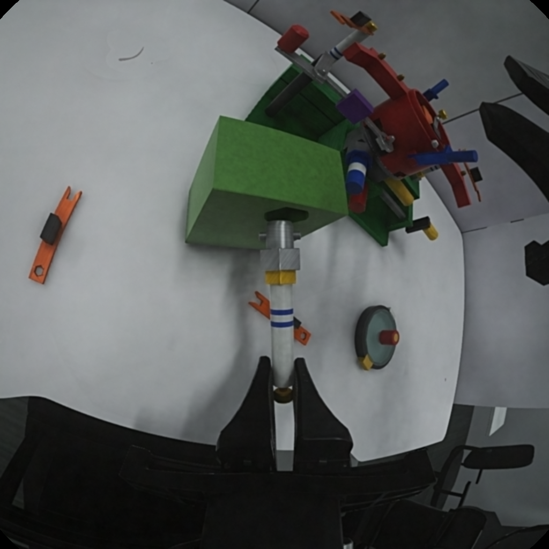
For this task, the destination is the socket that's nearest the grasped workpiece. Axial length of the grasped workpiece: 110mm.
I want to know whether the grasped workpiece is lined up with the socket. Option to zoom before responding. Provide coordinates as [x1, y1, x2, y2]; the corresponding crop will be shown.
[150, 170, 360, 380]
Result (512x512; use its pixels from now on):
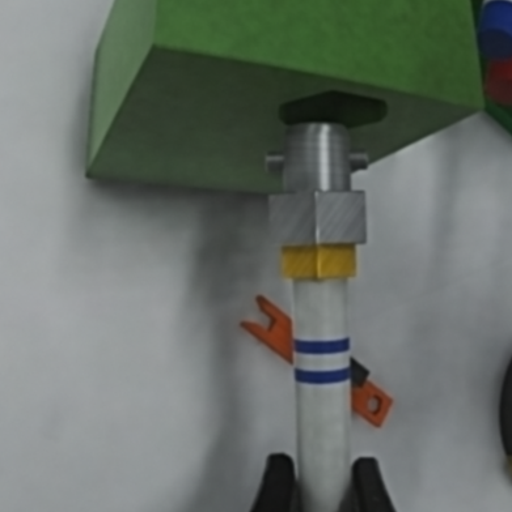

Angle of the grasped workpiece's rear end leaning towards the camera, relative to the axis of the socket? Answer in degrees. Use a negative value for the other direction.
-10

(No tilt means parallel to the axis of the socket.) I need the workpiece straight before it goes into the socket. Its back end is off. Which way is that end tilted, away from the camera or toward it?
Away from the camera.

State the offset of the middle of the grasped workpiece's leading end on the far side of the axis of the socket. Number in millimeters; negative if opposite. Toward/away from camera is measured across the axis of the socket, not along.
1.7

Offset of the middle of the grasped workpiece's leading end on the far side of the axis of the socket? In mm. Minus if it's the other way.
1.7
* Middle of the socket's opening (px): (332, 112)
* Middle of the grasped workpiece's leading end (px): (315, 127)
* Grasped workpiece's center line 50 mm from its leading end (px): (321, 336)
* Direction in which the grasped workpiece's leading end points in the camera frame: [-0.03, -1.00, -0.02]
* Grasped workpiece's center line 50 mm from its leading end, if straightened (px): (321, 339)
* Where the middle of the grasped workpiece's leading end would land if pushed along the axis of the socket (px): (315, 116)
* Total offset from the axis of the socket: 4.5 mm
